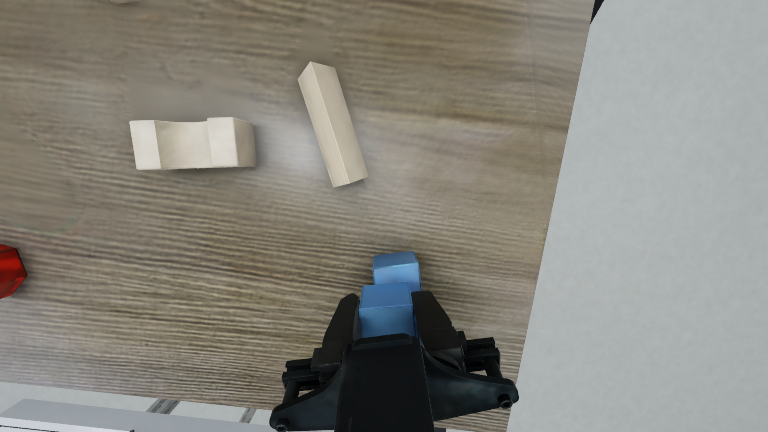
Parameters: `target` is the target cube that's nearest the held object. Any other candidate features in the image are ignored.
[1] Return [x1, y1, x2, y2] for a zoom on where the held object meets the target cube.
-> [330, 230, 450, 350]
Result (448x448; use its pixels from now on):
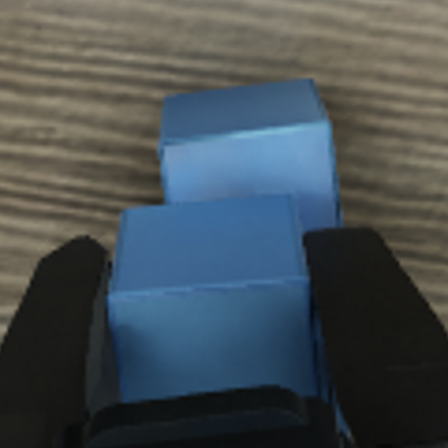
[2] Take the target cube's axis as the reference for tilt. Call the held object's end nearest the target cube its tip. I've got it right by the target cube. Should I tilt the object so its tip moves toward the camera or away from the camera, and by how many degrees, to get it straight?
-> Tip away from the camera, 3.8°
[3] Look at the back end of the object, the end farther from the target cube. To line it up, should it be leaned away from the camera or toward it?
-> Toward it
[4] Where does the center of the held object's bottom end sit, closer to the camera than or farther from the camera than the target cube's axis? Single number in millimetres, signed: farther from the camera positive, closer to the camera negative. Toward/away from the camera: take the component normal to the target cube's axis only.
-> 8.7
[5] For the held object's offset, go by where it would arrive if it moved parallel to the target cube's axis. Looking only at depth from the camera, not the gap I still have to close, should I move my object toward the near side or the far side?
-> Toward the near side.
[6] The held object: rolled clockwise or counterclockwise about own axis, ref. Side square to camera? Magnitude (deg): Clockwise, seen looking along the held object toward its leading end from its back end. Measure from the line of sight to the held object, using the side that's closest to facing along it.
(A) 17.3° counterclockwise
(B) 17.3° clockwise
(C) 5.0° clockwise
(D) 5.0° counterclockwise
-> D
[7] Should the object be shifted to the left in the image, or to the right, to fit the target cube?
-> It should be shifted to the right.
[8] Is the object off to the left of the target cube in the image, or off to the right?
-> It's off to the left.
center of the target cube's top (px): (254, 216)
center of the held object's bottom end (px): (215, 275)
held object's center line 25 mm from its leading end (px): (217, 358)
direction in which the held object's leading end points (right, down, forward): [0.00, -0.22, 0.98]
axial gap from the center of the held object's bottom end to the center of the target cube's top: 3.1 mm
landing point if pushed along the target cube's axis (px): (215, 267)
